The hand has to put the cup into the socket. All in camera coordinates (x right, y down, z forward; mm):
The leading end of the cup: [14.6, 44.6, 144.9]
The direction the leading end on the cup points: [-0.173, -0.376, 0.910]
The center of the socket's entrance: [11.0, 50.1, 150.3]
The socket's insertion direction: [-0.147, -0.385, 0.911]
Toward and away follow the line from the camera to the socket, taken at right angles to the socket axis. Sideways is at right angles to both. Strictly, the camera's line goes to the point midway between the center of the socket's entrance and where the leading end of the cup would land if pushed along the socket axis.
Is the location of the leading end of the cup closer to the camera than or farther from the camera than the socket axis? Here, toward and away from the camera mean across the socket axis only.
closer
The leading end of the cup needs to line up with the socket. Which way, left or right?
left
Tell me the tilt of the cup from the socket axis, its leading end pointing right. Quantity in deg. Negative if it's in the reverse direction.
-2
